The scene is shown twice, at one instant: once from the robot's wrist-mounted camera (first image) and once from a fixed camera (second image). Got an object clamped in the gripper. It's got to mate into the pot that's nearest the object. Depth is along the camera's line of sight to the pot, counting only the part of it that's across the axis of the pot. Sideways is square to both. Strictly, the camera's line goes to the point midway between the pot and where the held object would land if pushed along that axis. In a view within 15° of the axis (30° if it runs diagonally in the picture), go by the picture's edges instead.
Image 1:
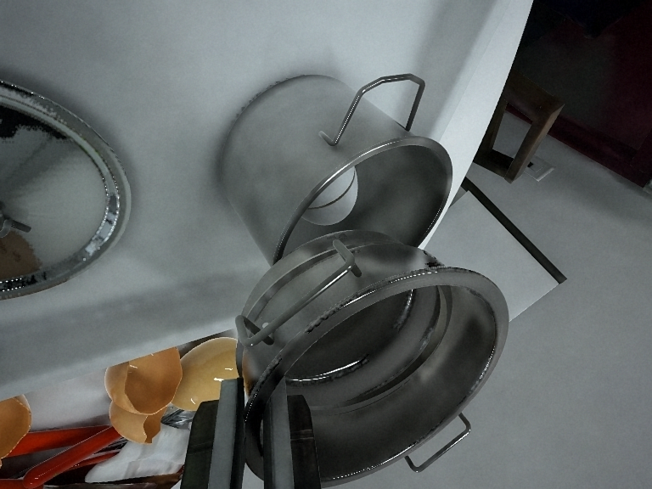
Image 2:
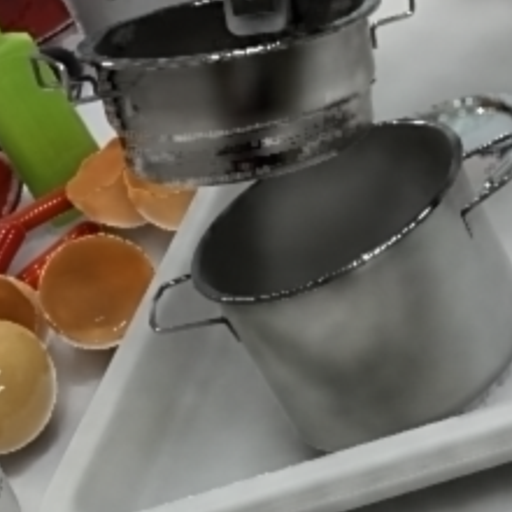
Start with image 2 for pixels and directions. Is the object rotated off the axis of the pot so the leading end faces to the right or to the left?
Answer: left

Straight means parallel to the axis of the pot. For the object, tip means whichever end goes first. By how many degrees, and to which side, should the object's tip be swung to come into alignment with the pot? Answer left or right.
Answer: 17 degrees, right
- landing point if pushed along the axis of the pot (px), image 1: [313, 283]
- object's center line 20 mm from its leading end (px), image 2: [243, 91]
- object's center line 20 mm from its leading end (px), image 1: [353, 344]
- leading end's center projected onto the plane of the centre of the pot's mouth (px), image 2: [275, 187]
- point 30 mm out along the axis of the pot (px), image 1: [413, 283]
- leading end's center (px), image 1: [332, 311]
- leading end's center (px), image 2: [253, 147]

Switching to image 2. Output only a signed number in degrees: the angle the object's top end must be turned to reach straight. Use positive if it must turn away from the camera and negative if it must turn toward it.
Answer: -6
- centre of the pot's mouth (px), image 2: [326, 203]

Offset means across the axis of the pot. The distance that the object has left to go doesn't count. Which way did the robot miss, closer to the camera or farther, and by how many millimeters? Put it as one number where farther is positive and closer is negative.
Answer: +32 mm

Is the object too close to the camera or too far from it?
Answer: Too far
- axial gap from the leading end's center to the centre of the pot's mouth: 17 mm
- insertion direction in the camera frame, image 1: [-0.52, -0.66, 0.55]

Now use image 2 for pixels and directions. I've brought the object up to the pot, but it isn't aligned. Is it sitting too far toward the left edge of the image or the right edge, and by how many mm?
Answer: The left edge, 12 mm

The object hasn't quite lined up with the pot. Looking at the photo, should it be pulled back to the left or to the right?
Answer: It should be pulled back to the right.
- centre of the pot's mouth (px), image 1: [370, 235]
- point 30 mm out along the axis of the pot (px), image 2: [285, 128]

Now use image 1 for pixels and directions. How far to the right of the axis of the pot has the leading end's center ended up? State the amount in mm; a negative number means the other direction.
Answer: -34

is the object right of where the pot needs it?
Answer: no
